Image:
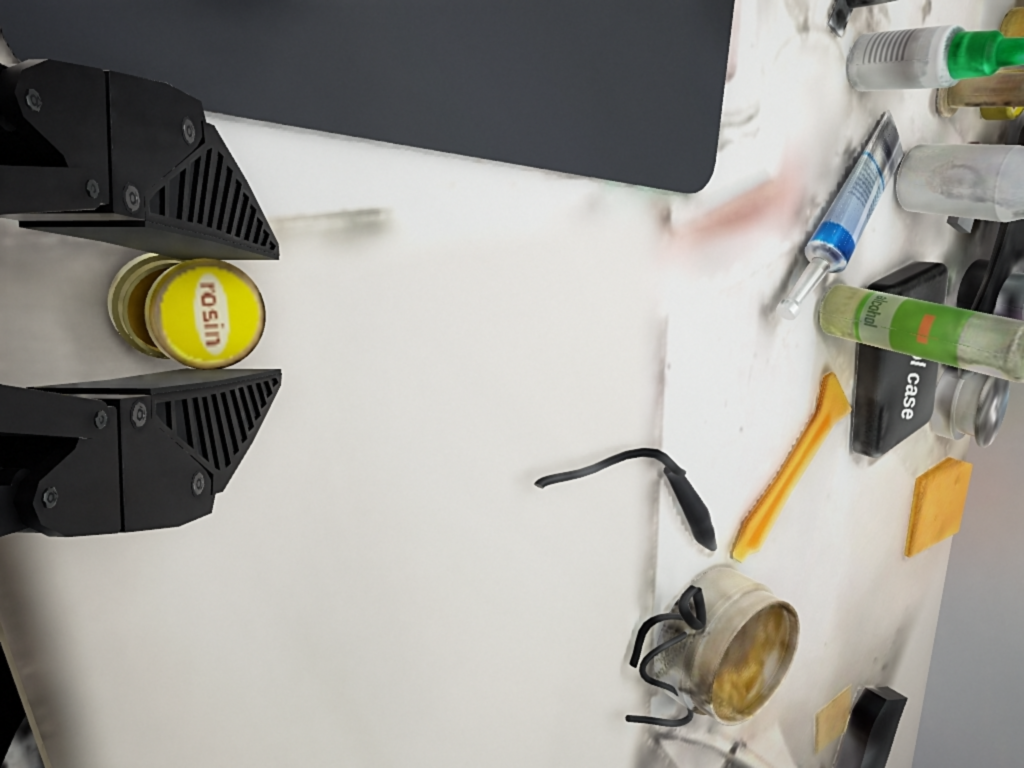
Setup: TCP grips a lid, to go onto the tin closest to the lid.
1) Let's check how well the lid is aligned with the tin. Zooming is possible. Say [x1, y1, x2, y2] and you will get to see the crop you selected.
[80, 140, 360, 420]
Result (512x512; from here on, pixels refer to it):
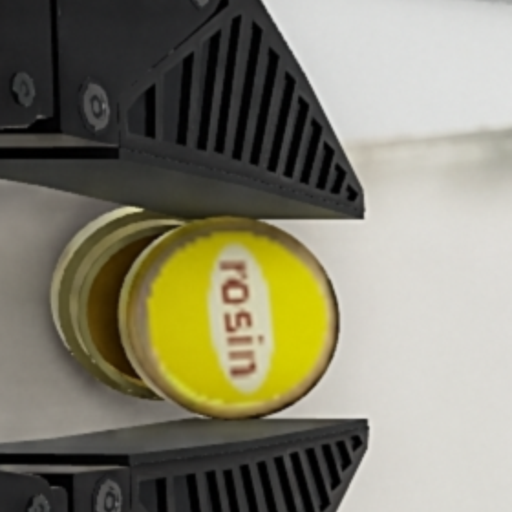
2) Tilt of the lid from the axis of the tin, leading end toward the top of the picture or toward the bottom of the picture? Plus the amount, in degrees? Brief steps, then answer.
Leading end at (227, 319)
10 mm back along its center line: (242, 318)
If it were straight, that would be at (244, 331)
The difference has a component of 12.9 px toward the top of the picture
At about 6.78 px/mm, that's 12.9 / 6.78 = 1.9 mm
Its tail end leans asin(1.9 / 10) = 11° that way, so its leading end points toward the bottom of the picture
=> down, 11 degrees
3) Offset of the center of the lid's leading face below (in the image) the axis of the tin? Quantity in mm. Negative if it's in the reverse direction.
0.8
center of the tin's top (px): (175, 313)
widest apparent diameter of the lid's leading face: 211 px
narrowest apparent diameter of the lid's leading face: 197 px
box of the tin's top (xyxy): [76, 224, 267, 399]
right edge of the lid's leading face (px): (326, 307)
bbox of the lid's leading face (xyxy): [117, 220, 327, 418]
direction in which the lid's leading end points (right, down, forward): [-0.57, -0.06, 0.82]
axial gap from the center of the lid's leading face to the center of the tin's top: 4.7 mm
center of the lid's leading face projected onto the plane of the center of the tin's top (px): (219, 314)
